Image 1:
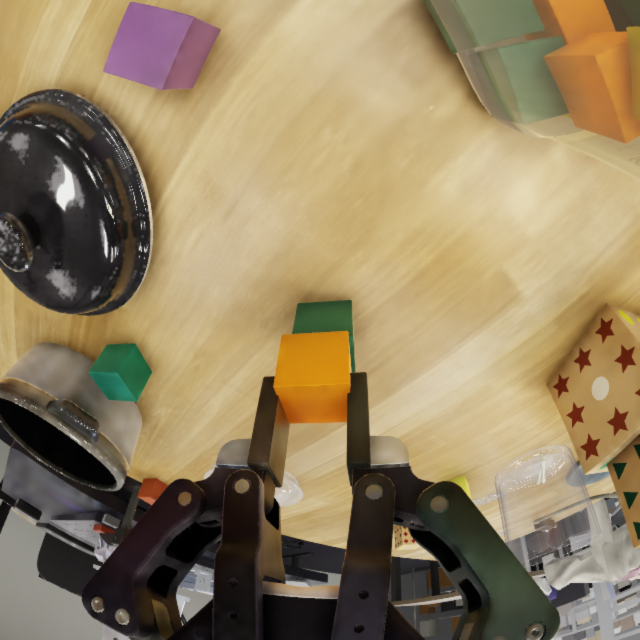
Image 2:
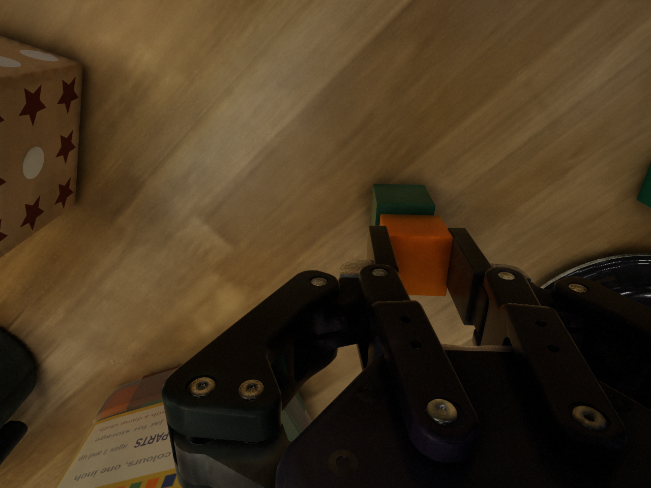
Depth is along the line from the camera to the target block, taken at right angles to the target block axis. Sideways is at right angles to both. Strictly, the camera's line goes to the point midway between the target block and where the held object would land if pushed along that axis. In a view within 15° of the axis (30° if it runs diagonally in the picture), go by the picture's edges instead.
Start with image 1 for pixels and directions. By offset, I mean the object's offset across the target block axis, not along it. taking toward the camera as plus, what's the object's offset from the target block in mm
+4.5 mm
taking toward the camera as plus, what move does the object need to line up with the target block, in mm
-4.5 mm
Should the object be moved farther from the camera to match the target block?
Yes
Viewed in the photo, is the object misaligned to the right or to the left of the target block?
Left
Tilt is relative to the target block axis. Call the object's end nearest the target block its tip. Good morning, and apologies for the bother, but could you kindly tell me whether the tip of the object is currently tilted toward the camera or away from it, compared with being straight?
Toward
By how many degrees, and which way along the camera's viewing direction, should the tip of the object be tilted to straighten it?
5° away from the camera
